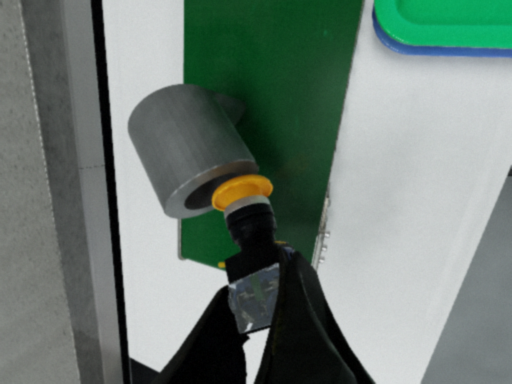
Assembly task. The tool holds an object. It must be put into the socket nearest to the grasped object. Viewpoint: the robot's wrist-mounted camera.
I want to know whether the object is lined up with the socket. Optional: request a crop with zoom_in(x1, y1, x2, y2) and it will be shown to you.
zoom_in(160, 130, 410, 380)
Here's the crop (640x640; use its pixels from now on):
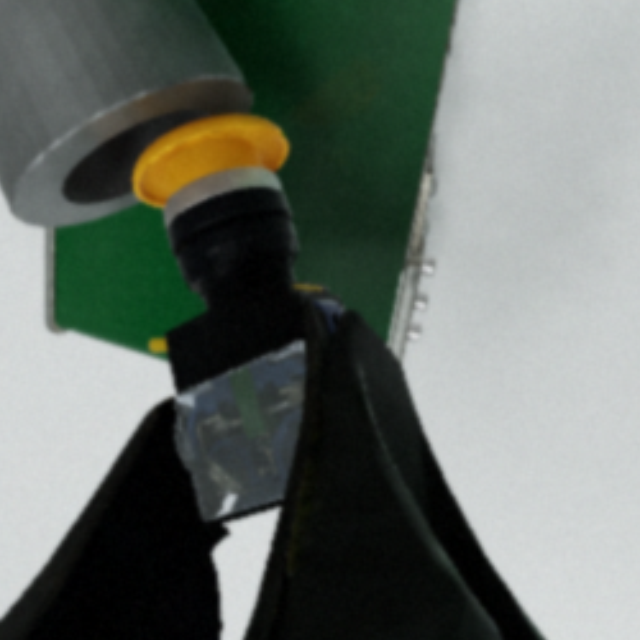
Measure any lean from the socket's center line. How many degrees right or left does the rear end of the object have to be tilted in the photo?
12° right.
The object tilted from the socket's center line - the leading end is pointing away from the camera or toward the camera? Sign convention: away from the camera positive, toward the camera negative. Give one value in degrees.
10
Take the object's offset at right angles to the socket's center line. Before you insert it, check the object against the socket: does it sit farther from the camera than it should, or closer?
Farther
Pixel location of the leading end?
(207, 151)
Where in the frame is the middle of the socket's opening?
(141, 159)
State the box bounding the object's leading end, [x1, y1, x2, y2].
[135, 108, 276, 187]
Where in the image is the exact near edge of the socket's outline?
(120, 132)
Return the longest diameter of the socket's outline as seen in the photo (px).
169 px
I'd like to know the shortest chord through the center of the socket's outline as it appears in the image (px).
59 px
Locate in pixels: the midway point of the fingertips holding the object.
(280, 374)
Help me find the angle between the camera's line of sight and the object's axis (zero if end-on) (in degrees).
61°
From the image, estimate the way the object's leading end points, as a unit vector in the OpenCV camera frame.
[-0.29, -0.85, 0.45]
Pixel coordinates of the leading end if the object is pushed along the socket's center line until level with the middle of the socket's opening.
(198, 136)
